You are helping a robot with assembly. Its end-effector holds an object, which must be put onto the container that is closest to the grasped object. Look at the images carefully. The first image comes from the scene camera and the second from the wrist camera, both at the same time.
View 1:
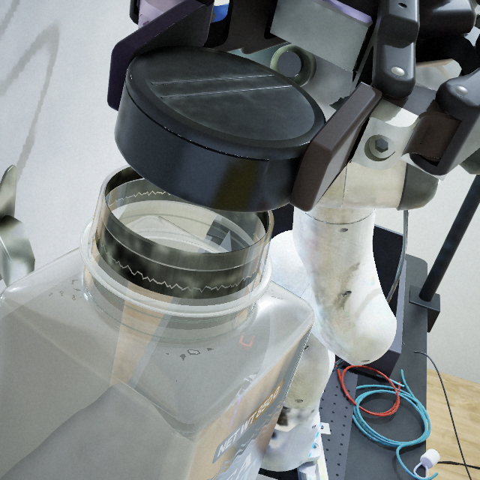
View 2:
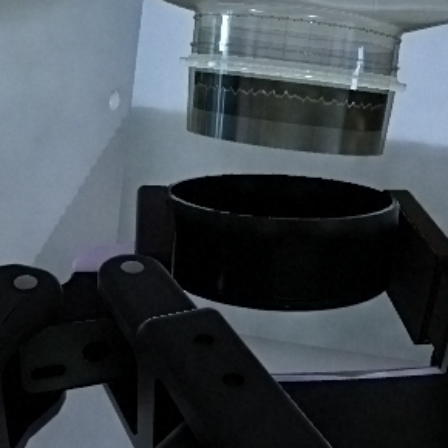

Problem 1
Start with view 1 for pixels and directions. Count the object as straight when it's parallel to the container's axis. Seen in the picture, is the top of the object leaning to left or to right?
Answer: right

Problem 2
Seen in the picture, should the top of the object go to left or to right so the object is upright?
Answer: left

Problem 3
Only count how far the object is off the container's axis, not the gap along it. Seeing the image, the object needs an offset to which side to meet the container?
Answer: The left

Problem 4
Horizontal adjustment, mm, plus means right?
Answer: -3.0 mm

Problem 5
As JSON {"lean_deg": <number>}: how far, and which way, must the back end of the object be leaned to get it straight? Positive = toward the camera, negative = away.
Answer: {"lean_deg": -2.8}

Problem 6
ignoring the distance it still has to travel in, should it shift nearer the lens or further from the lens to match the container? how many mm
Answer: nearer the lens, 10.2 mm
